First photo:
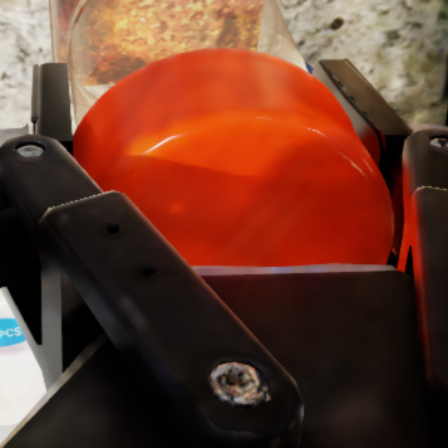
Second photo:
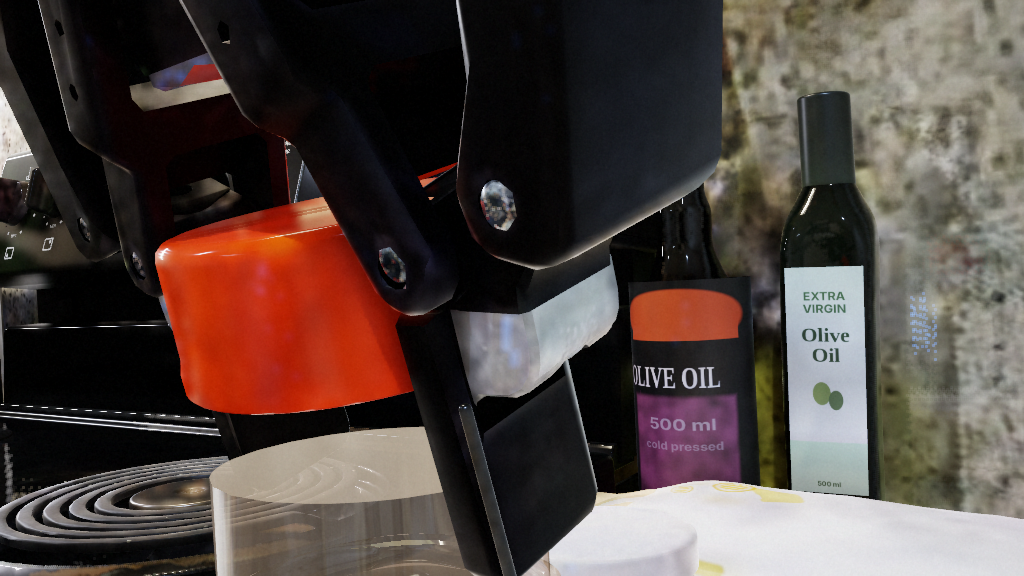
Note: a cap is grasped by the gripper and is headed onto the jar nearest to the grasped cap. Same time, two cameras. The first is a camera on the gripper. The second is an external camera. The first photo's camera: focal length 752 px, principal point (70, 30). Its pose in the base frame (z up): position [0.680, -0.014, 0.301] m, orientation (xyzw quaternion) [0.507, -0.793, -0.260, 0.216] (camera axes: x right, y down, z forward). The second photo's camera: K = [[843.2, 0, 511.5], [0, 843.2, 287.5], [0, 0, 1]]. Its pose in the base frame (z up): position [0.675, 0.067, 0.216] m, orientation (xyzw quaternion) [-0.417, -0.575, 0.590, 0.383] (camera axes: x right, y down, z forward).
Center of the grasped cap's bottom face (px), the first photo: (208, 176)
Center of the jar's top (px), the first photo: (193, 112)
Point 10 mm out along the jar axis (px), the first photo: (203, 147)
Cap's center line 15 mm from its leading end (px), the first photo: (224, 227)
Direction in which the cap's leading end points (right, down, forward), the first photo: [-0.02, -0.43, 0.90]
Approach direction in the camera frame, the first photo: [-0.08, -0.63, 0.77]
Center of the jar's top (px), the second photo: (380, 456)
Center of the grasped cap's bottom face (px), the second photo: (377, 343)
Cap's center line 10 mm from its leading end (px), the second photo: (363, 282)
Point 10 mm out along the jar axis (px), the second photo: (377, 392)
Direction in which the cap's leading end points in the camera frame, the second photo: [0.18, 0.96, 0.22]
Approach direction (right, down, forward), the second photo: [0.05, 1.00, 0.01]
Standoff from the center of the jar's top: 18 mm
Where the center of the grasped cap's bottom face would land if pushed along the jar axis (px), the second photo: (383, 456)
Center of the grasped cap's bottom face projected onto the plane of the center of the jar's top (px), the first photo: (190, 112)

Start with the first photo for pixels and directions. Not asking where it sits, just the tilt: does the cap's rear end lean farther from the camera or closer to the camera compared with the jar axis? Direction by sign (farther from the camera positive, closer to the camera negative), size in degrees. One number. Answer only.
-14

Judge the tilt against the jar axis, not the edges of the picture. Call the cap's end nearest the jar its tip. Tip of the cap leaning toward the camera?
No

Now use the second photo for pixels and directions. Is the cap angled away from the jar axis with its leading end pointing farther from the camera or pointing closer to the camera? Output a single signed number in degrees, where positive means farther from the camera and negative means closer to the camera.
11

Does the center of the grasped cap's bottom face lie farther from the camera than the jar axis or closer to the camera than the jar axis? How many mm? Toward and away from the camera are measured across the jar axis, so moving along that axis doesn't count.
1 mm closer
